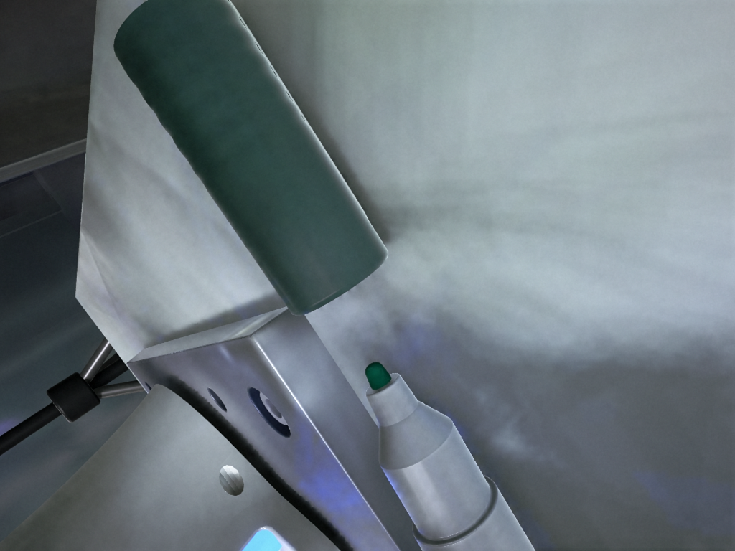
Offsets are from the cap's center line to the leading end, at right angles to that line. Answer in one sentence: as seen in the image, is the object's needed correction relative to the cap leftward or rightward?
Its needed correction is rightward.
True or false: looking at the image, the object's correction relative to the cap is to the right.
True
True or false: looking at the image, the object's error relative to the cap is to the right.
False
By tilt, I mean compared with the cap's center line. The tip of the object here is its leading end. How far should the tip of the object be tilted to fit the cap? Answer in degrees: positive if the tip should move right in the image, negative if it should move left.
-4°
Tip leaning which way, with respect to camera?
Away from the camera.
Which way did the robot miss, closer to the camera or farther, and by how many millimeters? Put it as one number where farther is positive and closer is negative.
+9.7 mm
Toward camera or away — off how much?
9.7 mm away from the camera.
